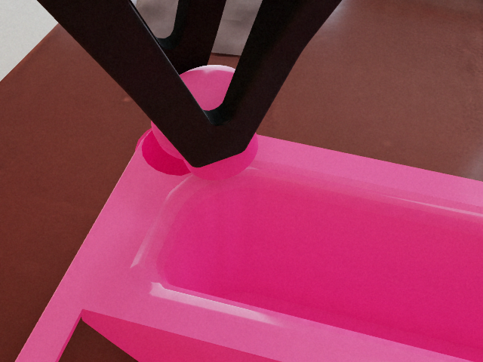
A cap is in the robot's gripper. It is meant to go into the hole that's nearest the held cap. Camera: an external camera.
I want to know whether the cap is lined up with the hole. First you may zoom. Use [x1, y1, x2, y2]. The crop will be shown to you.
[70, 10, 340, 280]
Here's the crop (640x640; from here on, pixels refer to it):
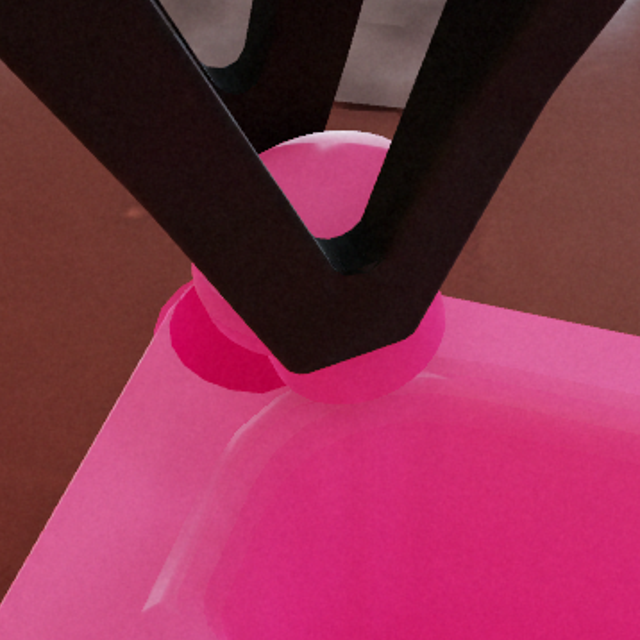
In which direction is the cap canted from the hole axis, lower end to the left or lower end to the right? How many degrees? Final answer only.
17° right
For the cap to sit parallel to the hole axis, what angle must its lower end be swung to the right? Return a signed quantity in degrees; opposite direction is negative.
-17
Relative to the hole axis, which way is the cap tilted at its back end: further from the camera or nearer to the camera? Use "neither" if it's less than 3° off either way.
nearer
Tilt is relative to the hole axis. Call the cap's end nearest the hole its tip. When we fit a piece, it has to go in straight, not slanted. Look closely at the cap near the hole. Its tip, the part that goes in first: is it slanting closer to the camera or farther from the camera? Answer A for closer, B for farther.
B
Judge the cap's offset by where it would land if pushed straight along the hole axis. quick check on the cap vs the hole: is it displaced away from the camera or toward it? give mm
toward the camera, 6 mm
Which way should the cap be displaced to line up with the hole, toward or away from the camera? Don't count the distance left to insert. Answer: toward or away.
away
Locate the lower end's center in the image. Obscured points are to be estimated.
(357, 330)
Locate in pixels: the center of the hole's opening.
(264, 325)
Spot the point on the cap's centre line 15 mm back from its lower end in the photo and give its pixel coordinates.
(322, 248)
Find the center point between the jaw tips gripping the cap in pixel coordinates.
(297, 266)
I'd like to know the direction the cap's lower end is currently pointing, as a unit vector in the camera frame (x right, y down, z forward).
[0.23, 0.57, 0.79]
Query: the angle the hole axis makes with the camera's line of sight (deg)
47
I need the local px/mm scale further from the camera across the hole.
5.4
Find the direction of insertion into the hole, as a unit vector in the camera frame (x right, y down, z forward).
[-0.05, 0.69, 0.73]
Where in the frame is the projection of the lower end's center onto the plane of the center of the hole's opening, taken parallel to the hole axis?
(356, 358)
